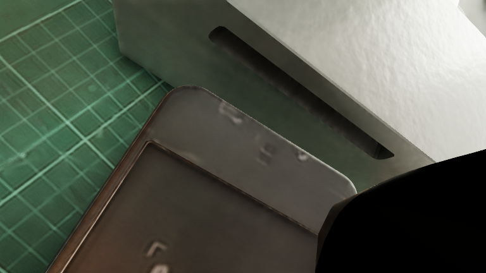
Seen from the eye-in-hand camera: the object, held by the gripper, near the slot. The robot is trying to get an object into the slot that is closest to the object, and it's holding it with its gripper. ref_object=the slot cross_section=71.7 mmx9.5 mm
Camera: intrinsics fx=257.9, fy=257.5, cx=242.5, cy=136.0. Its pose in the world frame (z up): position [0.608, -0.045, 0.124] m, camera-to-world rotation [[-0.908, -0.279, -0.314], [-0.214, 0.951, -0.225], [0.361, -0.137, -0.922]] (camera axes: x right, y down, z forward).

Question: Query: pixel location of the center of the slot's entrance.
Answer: (309,101)
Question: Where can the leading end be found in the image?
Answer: (277,133)
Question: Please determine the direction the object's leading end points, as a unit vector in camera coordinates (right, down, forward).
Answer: [0.45, -0.84, 0.30]
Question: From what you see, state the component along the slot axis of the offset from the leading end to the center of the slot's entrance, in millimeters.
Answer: 13
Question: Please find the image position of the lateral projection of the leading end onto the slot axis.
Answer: (293,135)
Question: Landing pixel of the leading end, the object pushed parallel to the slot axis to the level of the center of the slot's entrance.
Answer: (293,100)
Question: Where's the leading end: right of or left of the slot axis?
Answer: left
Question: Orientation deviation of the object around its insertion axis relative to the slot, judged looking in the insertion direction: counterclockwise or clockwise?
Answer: counterclockwise
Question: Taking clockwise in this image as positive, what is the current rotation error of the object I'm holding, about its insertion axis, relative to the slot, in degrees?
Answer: -5°
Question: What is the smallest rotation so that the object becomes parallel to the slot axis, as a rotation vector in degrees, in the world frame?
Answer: [0, 0, 0]
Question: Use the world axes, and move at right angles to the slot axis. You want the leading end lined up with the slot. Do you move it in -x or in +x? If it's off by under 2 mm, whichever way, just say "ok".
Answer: -x
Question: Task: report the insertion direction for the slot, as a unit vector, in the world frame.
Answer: [-0.26, -0.96, 0.00]
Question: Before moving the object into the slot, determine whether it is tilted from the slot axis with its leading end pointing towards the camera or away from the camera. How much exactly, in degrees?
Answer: 0°
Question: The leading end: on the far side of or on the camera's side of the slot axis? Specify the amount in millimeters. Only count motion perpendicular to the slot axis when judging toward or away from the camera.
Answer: 3 mm to the far side
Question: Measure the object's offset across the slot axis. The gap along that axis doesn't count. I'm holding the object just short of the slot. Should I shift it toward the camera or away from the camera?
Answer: I should shift it toward the camera.
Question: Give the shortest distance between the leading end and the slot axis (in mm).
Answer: 6
